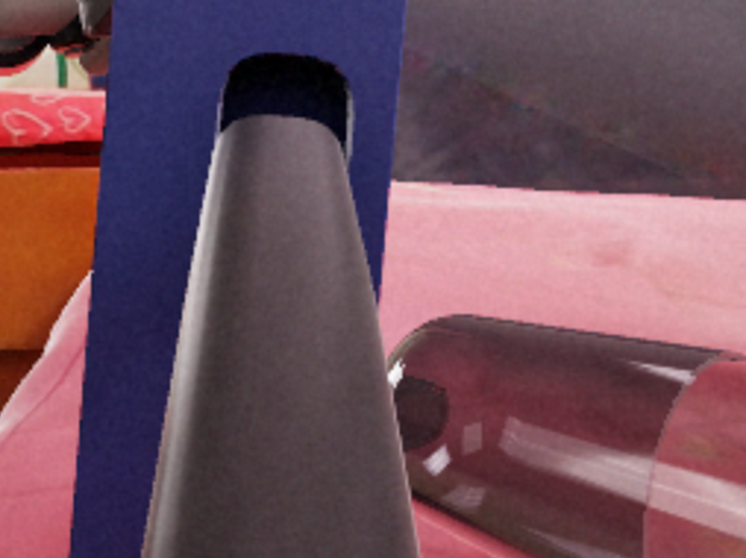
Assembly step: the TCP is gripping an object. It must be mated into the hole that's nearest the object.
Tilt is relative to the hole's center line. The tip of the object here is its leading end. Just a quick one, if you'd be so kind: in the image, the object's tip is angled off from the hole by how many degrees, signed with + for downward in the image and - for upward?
-13°
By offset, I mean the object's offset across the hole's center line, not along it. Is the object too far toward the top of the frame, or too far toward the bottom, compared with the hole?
Too far toward the bottom
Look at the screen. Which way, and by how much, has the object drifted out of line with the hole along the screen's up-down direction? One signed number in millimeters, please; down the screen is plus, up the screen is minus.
+8 mm
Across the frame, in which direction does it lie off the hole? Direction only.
left
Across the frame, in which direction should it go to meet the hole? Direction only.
right
